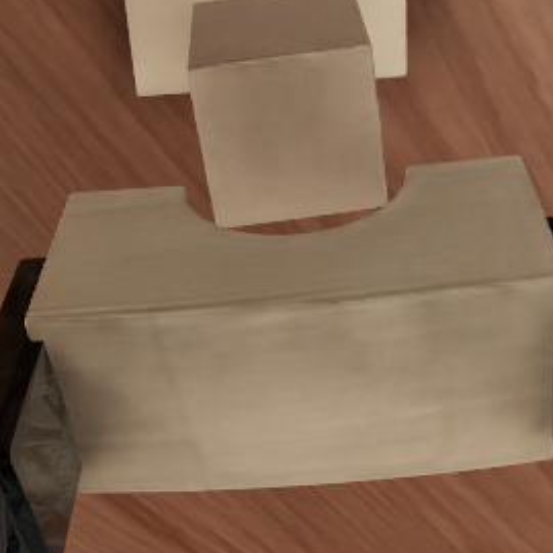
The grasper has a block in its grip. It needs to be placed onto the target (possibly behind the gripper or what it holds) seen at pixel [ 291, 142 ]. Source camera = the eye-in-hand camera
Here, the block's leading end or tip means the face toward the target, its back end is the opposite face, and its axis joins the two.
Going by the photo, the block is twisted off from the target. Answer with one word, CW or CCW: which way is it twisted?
CW
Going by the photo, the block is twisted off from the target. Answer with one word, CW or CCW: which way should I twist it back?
CCW
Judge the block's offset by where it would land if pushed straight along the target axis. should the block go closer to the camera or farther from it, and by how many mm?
closer to the camera, 5.1 mm
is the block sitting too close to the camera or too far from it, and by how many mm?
too far from the camera, 5.1 mm
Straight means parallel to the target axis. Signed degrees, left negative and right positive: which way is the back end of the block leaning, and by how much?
-3°
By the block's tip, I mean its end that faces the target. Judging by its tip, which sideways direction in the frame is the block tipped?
Right
